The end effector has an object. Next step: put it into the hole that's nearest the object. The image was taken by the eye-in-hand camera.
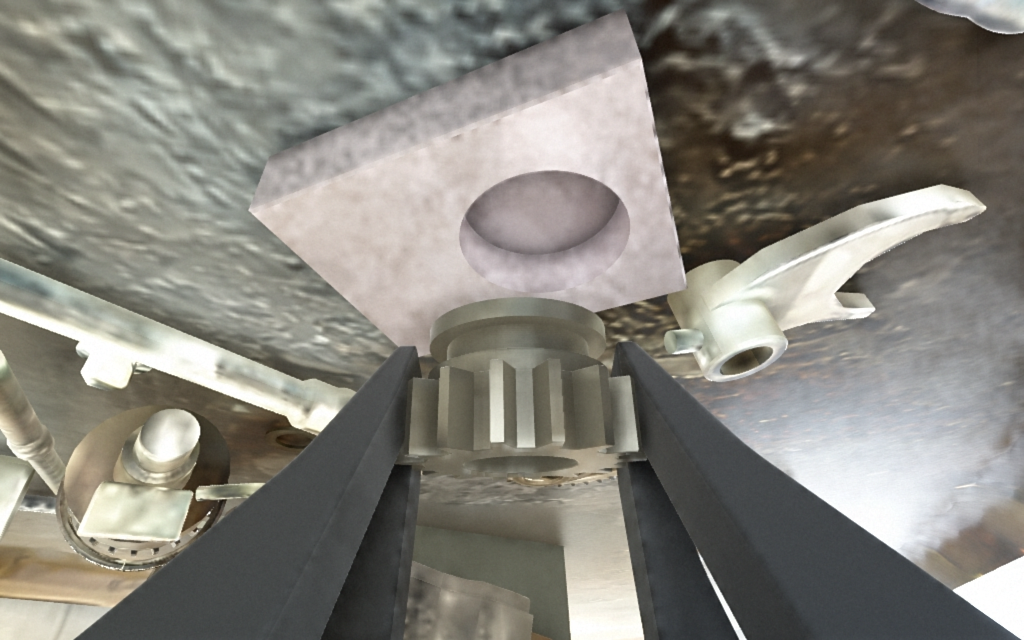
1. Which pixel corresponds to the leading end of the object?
[517, 335]
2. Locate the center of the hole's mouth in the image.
[544, 239]
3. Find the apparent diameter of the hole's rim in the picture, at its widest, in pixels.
172
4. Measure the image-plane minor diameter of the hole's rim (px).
121
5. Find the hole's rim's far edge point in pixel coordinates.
[546, 292]
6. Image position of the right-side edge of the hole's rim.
[629, 233]
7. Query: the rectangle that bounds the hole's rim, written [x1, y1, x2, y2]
[459, 170, 630, 292]
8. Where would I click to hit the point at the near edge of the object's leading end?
[511, 297]
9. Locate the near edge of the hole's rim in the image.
[542, 170]
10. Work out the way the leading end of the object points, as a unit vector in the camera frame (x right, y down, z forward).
[-0.02, -0.91, 0.40]
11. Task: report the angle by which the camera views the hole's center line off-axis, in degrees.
46
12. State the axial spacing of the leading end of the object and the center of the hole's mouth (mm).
16.3
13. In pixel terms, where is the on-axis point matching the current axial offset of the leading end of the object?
[551, 311]
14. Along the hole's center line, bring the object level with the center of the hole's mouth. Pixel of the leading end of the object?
[514, 265]
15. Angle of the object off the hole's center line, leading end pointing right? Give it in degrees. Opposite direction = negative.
+1
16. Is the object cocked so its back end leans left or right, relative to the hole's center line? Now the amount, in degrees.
1° left
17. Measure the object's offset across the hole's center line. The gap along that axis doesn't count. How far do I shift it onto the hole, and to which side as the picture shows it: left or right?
5.9 mm to the right
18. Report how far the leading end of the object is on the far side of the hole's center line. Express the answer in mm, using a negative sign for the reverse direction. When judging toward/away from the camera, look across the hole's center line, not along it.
+6.3
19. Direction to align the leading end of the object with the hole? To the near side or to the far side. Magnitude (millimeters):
6.3 mm to the near side
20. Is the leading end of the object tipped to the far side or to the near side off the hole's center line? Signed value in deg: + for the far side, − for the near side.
-12
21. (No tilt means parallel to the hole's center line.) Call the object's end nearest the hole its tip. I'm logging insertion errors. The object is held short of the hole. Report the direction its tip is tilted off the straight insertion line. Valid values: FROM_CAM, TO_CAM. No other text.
TO_CAM
